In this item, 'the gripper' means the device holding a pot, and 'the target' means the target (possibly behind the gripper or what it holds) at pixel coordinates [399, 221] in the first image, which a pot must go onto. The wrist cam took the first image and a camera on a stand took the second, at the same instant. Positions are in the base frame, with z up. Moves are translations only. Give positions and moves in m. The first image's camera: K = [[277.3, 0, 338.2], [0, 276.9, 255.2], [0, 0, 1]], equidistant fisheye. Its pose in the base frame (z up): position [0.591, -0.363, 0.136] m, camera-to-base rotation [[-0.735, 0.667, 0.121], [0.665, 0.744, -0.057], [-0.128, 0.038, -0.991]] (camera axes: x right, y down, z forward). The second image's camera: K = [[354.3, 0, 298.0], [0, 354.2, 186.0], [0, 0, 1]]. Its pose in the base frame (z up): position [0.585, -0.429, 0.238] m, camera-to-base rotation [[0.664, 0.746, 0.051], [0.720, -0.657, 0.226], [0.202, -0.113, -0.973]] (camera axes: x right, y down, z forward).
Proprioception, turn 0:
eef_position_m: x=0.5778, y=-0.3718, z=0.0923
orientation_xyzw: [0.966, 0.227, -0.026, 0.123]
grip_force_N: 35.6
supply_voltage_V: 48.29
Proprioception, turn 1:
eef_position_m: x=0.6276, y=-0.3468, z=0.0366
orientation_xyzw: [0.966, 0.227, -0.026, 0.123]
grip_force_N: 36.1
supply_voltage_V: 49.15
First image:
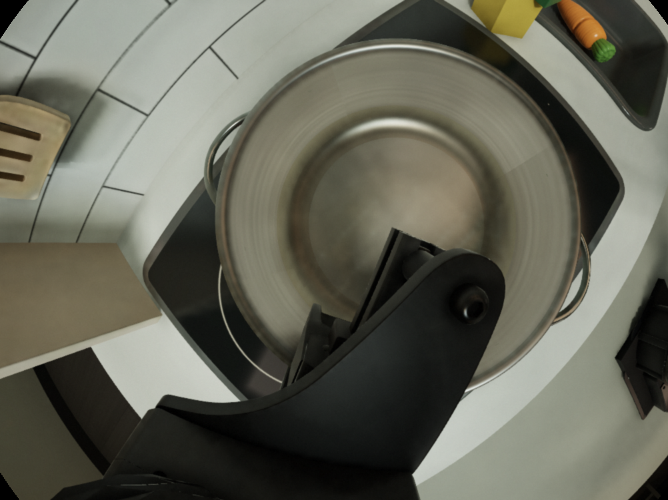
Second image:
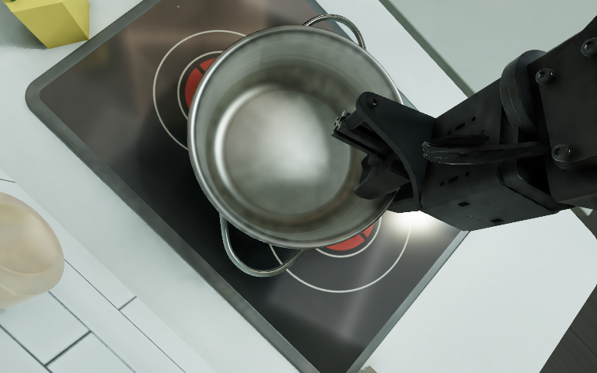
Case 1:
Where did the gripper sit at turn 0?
x=0.5778, y=-0.3718, z=0.0923

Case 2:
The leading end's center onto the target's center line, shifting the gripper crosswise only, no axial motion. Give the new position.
x=0.6266, y=-0.3467, z=0.0366
